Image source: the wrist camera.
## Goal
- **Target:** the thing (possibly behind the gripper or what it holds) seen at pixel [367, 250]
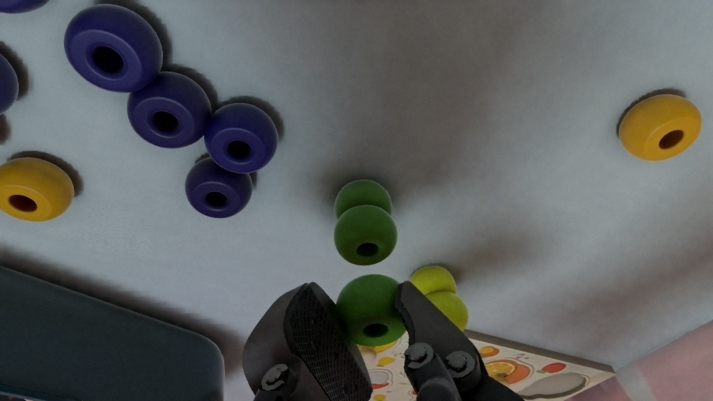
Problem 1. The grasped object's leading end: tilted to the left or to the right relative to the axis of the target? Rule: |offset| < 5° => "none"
none

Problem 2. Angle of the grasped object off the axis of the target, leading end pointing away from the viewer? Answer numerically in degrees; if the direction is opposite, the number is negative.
2

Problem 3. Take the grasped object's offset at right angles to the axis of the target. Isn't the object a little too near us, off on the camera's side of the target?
Yes
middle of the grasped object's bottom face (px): (371, 291)
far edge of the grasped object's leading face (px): (373, 308)
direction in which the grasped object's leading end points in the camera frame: [-0.05, -0.66, 0.75]
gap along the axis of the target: 23.9 mm
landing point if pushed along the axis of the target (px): (366, 247)
